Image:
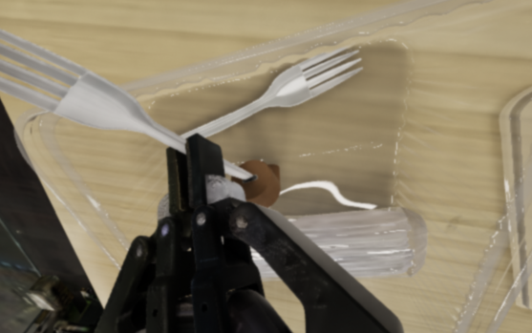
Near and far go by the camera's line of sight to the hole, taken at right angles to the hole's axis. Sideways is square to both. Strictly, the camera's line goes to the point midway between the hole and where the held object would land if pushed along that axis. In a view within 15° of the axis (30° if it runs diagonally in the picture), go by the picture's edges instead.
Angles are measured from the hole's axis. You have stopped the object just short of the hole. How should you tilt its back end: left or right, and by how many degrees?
Right, 13°

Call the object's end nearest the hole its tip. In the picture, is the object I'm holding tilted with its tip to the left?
No

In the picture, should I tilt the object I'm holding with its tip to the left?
Yes

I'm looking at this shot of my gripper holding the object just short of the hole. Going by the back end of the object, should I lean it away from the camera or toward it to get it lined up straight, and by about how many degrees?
Away from the camera, 4°

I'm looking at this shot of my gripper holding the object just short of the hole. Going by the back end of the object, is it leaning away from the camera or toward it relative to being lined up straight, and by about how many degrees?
Toward the camera, 4°

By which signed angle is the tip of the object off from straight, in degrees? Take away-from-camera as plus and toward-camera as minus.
+4°
